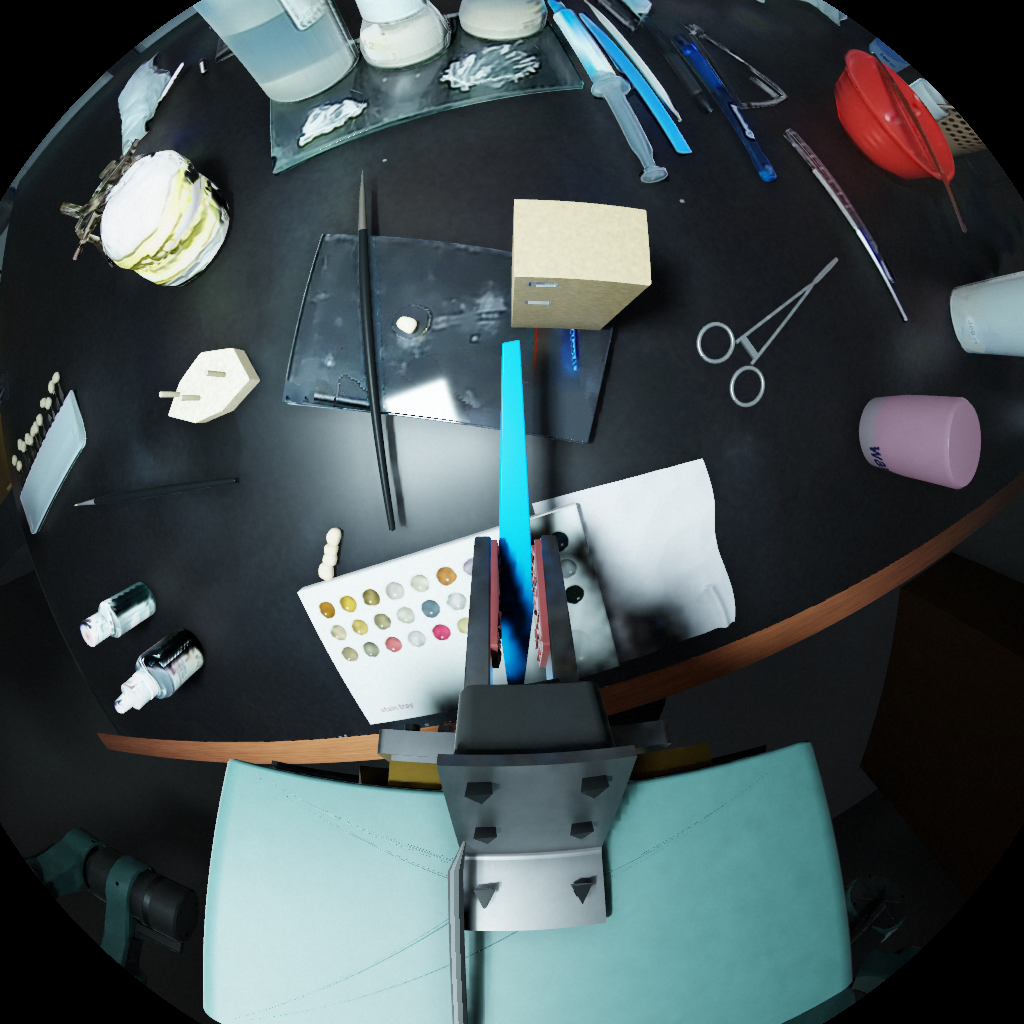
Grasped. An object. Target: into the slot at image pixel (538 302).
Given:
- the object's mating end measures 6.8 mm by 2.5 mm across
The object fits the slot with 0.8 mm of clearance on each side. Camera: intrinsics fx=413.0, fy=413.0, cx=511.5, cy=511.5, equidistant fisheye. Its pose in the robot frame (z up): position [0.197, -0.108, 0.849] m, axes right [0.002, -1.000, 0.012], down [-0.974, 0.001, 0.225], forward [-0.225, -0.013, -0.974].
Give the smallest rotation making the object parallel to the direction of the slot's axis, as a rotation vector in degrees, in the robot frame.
[0, -1, -1]

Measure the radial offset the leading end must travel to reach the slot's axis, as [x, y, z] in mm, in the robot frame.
[0.0, -9.0, 1.9]

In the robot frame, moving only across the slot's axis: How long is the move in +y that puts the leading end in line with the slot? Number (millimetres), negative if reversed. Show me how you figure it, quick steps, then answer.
Move right ≈ 9.1 mm, along [0.00, -1.00, 0.04]
Move away from the camera ≈ -1.5 mm, along [0.00, -0.04, -1.00]
y: 9.1 × -1.0 + -1.5 × -0.04 = -9.0 mm
Answer: -9.0

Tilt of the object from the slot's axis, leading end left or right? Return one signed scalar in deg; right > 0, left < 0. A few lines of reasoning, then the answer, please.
Leading end at (511, 340)
50 mm back along its center line: (513, 486)
If it were straight, that would be at (510, 485)
The difference has a component of 3.1 px right
At about 2.9 px/mm, that's 3.1 / 2.9 = 1.1 mm
Its tail end leans asin(1.1 / 50) = 1° that way, so its leading end points left
Answer: -1

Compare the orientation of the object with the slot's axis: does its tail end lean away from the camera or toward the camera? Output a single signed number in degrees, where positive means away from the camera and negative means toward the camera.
-1

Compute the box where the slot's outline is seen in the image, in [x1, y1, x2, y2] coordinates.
[525, 300, 550, 304]

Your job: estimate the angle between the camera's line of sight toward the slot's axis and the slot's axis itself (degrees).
74°

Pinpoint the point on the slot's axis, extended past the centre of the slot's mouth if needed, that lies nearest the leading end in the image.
(538, 339)

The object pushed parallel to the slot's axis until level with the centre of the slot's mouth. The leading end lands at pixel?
(511, 303)

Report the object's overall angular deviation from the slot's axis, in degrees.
1°
